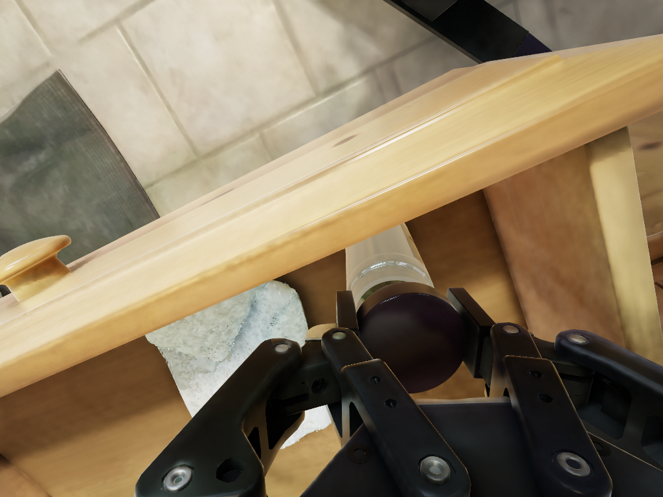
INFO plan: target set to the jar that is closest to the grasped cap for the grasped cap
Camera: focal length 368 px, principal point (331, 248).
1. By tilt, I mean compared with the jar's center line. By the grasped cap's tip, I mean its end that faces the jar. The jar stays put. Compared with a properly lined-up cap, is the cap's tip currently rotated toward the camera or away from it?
The tip is rotated 7° away from the camera.

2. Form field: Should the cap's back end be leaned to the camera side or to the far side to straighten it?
The back end should be leaned 7° to the far side.

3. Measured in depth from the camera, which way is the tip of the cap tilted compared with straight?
Away from the camera

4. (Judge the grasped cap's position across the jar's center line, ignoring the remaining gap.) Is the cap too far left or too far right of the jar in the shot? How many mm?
Right, 3.0 mm

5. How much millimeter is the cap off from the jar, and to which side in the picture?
3.0 mm to the right

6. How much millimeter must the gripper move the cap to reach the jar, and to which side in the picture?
3.0 mm to the left

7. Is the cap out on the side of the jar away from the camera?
Yes

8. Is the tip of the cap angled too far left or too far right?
Too far left
